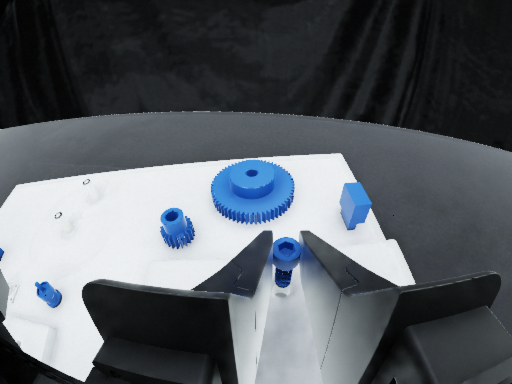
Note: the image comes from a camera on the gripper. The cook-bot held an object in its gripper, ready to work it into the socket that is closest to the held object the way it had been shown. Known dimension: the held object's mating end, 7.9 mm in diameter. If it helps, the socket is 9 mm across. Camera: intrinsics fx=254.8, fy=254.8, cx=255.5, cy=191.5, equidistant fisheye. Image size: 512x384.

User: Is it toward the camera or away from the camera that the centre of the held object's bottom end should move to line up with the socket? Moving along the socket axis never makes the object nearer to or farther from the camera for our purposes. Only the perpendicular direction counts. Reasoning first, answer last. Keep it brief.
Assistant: Bottom at (282, 280), socket at (281, 289)
Gap along the axis ≈ 5.7 mm
Pushed straight in, it lands at (281, 285)
Its miss has a component of 3.6 px away from the camera
Scale that way ≈ 1.73 px/mm
Offset = 3.6 / 1.73 = 2.1 mm
Answer: toward
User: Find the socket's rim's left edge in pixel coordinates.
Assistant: (272, 288)
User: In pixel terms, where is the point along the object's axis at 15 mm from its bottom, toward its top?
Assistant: (284, 264)
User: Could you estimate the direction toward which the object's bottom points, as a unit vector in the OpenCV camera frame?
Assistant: [0.02, 0.75, 0.66]
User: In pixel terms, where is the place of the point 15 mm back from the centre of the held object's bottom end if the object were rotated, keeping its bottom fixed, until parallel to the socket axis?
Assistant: (284, 265)
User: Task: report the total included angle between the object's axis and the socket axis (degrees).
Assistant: 1
